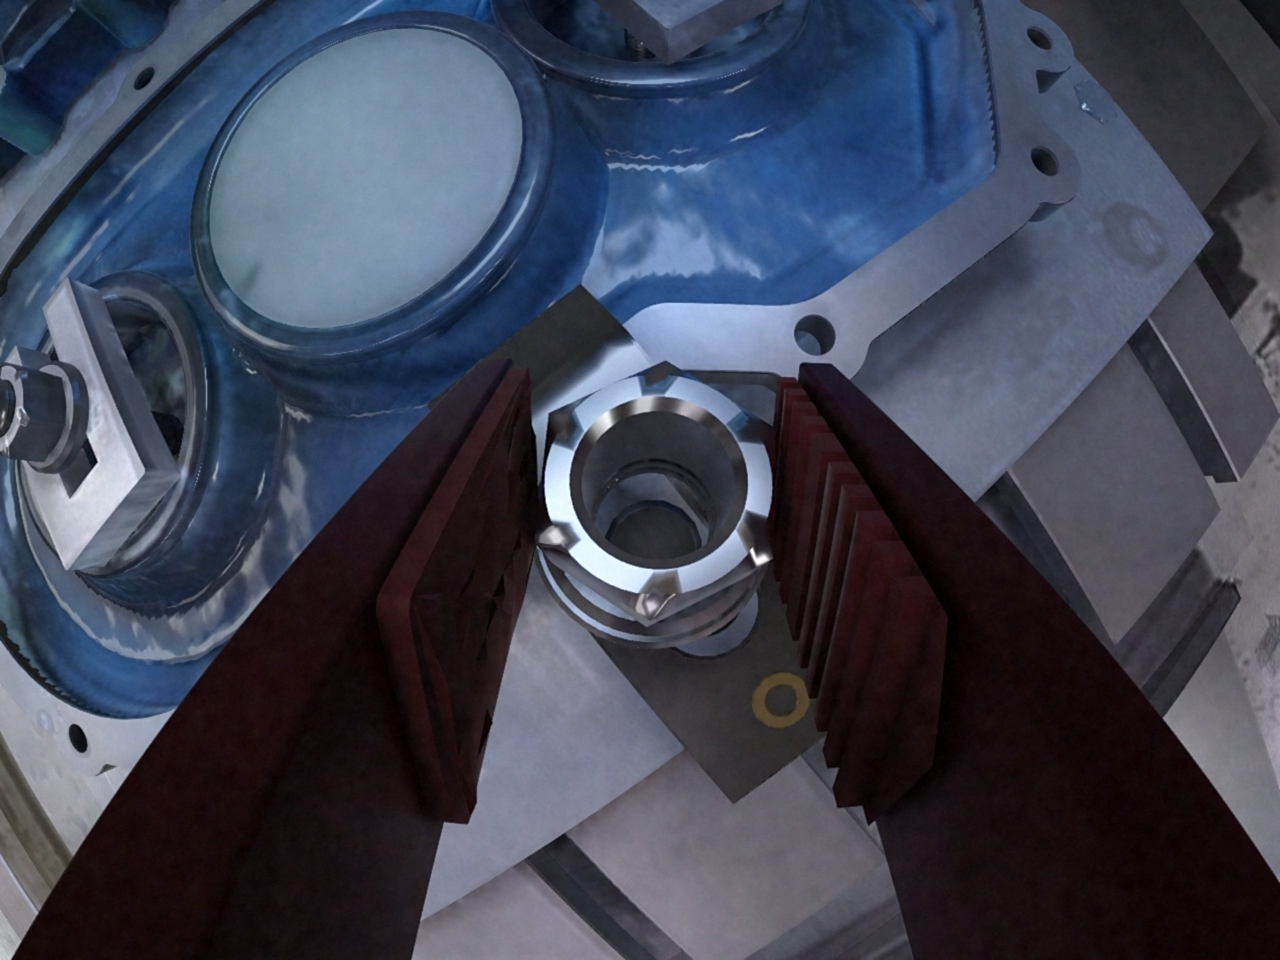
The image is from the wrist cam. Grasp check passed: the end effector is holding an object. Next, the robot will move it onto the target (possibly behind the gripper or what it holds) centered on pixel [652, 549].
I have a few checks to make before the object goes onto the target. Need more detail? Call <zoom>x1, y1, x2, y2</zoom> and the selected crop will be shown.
<zoom>460, 350, 880, 770</zoom>
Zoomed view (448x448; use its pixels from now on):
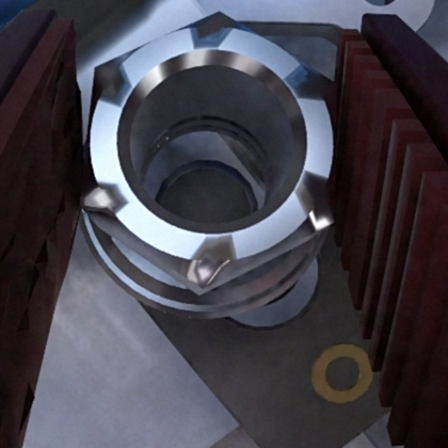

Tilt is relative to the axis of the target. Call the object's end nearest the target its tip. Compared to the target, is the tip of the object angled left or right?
Left.

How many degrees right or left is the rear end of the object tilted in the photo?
2° right.

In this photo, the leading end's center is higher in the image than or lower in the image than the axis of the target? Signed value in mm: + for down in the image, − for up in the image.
-3

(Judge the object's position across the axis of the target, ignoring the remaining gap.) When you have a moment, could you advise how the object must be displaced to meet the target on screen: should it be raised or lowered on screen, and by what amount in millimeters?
Lowered, 3 mm

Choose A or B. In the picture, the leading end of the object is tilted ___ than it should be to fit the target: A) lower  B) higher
A

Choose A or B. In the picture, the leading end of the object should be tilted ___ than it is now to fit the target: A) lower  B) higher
B
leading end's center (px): x=204, y=189
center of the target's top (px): x=205, y=213
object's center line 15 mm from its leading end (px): x=208, y=163
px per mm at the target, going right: 7.3
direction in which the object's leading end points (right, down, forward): [-0.01, 0.26, 0.97]
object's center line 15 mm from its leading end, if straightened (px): x=204, y=193
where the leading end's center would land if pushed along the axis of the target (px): x=204, y=188
